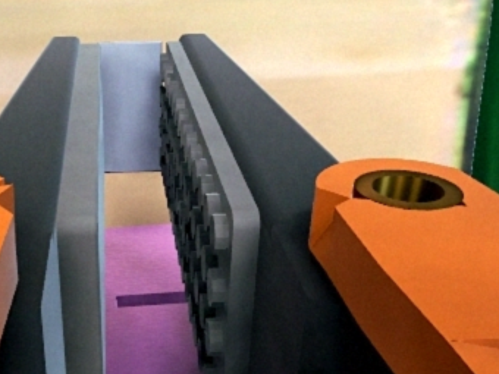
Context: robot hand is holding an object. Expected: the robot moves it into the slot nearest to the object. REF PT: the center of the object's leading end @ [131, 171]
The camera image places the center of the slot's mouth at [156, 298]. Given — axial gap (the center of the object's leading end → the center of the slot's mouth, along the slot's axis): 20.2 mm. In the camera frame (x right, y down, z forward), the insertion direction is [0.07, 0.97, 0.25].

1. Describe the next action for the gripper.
Tilt the object's back end 3.1 degrees left, pivoting on its leading end. Turn it 3.2 degrees clockwise, as seen from its back end. Shift the object 2.6 mm right and 4.9 mm closer to the camera. Then slide it straight in.
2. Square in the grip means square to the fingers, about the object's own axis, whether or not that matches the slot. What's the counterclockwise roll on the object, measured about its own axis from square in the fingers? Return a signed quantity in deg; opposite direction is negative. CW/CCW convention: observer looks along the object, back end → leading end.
+1.1
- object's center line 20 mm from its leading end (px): [129, 41]
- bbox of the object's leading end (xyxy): [100, 169, 163, 173]
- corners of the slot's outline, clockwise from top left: [116, 295], [195, 290], [199, 302], [115, 307]
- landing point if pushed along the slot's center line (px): [140, 291]
